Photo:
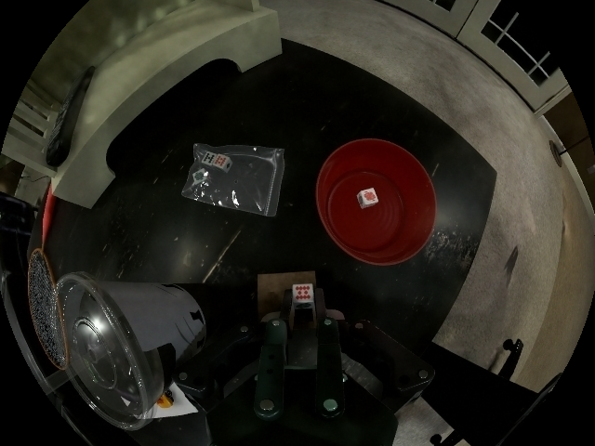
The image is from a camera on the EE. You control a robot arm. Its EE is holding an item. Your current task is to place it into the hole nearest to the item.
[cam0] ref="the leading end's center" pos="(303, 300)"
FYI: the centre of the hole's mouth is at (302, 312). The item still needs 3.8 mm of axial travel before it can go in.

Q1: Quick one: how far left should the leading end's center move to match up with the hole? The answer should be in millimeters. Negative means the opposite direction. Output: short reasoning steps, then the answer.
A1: Leading end at (303, 300), hole at (302, 312)
Gap along the axis ≈ 3.8 mm
Pushed straight in, it lands at (303, 300)
Its miss has a component of 0.8 px right
Scale that way ≈ 1.19 px/mm
Offset = 0.8 / 1.19 = 0.7 mm
=> 0.7
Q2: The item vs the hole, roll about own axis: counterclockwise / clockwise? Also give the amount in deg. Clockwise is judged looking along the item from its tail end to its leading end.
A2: Clockwise, 1 degree
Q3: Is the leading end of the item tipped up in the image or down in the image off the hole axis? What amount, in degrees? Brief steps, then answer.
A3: Leading end at (303, 300)
10 mm back along its center line: (303, 295)
If it were straight, that would be at (303, 298)
The difference has a component of 3.0 px up in the image
At about 1.24 px/mm, that's 3.0 / 1.24 = 2.4 mm
Its tail end leans asin(2.4 / 10) = 14° that way, so its leading end points down in the image
=> Down, 14 degrees
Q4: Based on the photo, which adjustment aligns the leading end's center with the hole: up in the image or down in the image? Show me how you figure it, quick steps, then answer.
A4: Leading end at (303, 300), hole at (302, 312)
Gap along the axis ≈ 3.8 mm
Pushed straight in, it lands at (303, 300)
Its miss has a component of 11.4 px up in the image
Scale that way ≈ 1.16 px/mm
Offset = 11.4 / 1.16 = 9.8 mm
=> Down
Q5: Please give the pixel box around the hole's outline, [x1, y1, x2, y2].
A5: [291, 301, 314, 323]
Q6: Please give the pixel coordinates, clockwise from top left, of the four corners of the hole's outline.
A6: (291, 302), (312, 301), (314, 321), (292, 323)
